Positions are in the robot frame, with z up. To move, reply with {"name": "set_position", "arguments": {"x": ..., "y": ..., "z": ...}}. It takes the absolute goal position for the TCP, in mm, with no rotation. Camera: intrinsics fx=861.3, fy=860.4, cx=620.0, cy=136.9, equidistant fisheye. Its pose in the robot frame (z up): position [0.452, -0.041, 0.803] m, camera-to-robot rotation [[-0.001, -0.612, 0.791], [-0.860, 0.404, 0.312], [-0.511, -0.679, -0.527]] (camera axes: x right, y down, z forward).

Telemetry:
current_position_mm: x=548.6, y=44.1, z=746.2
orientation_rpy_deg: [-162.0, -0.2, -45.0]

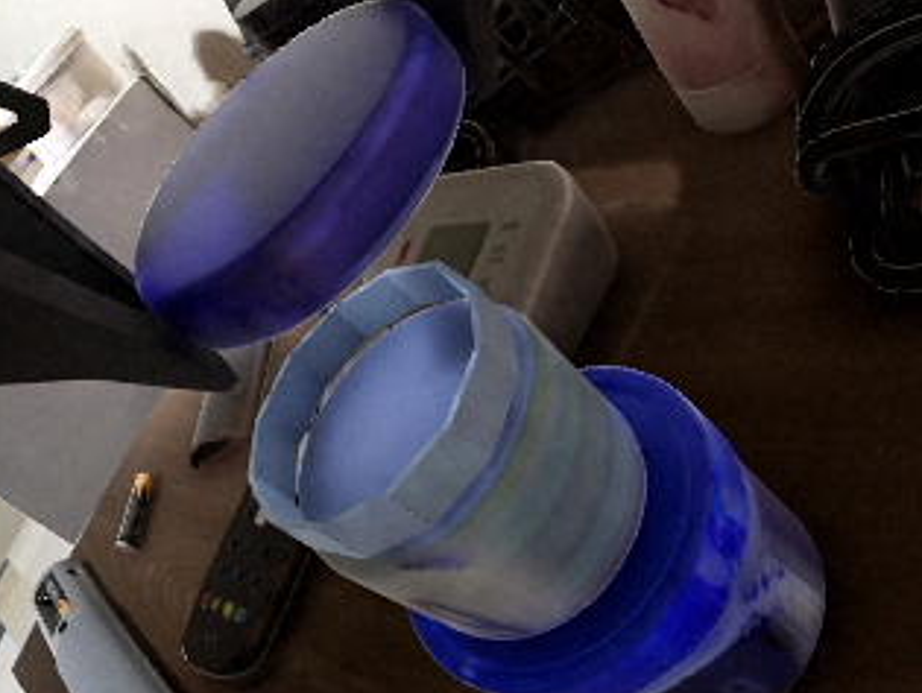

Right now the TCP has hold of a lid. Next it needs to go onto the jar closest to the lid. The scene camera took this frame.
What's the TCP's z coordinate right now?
746.2
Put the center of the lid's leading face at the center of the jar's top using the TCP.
{"name": "set_position", "arguments": {"x": 535.6, "y": 58.3, "z": 718.1}}
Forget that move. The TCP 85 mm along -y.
{"name": "set_position", "arguments": {"x": 548.6, "y": -40.9, "z": 746.2}}
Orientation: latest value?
[-162.0, -0.2, -45.0]
